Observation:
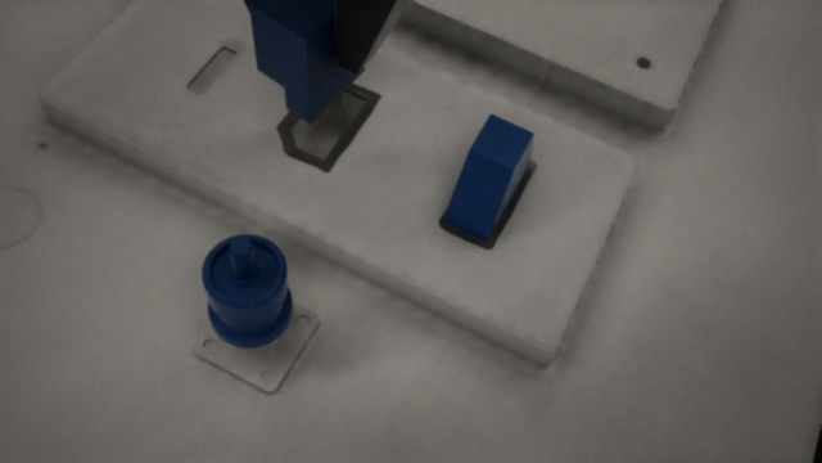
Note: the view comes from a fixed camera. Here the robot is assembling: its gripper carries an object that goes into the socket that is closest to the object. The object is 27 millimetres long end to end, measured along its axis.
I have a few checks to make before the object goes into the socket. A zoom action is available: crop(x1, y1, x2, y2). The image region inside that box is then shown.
crop(220, 0, 490, 270)
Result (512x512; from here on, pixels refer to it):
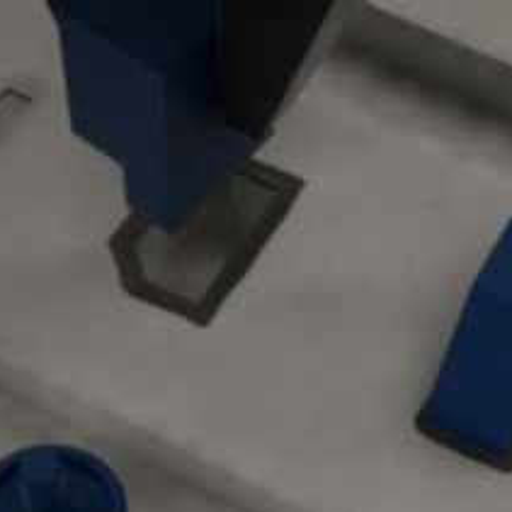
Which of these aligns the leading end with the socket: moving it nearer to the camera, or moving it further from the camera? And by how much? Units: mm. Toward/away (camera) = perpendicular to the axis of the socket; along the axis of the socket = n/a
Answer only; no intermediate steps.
Further, 3 mm
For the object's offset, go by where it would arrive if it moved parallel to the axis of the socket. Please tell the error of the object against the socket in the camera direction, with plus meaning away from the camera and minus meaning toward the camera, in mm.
-3 mm
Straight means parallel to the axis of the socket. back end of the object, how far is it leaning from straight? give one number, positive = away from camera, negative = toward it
-3°
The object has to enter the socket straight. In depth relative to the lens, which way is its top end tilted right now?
Toward the lens
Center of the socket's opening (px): (199, 226)
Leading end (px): (194, 163)
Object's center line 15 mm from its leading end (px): (191, 62)
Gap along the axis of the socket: 13 mm
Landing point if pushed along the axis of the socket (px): (194, 245)
